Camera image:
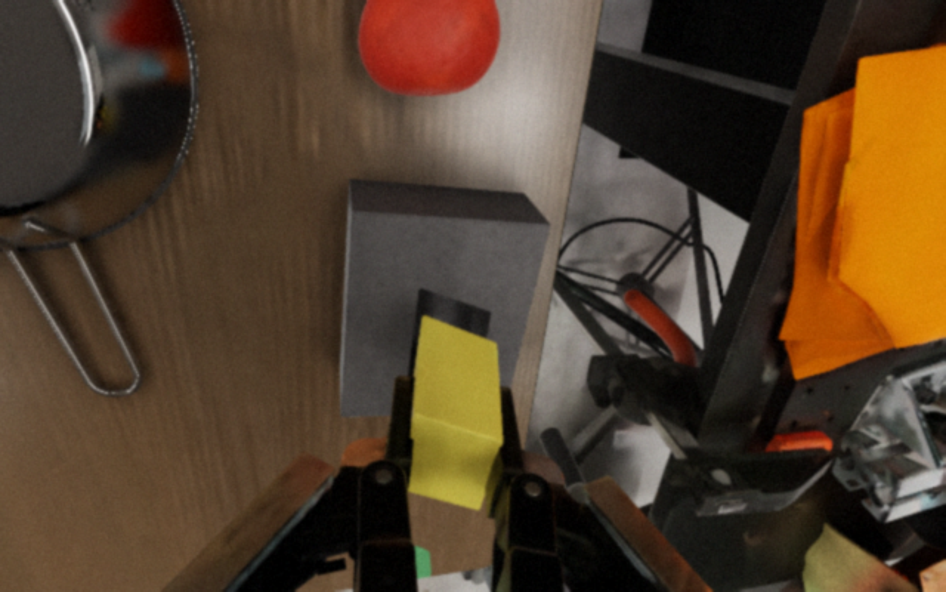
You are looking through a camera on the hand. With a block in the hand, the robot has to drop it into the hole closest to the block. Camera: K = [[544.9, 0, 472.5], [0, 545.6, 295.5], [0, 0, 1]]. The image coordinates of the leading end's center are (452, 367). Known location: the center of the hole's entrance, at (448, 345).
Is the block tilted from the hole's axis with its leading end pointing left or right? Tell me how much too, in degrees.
13.2° right
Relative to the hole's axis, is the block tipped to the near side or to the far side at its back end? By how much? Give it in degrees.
7.0° to the far side
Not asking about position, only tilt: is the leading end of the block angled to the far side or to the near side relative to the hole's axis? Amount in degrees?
7.0° to the near side
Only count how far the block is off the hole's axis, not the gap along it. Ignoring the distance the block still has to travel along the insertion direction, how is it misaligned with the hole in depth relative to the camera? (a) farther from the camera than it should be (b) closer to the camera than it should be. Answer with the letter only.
b
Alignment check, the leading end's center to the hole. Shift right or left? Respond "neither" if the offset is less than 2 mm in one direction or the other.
neither
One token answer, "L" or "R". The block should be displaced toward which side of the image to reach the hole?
R
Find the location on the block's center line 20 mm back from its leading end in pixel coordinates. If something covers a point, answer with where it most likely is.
(451, 413)
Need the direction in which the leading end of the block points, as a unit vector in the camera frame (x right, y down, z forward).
[-0.01, -0.65, 0.76]
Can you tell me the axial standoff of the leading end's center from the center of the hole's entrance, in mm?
20.2
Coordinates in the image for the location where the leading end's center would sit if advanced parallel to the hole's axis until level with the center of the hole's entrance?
(443, 335)
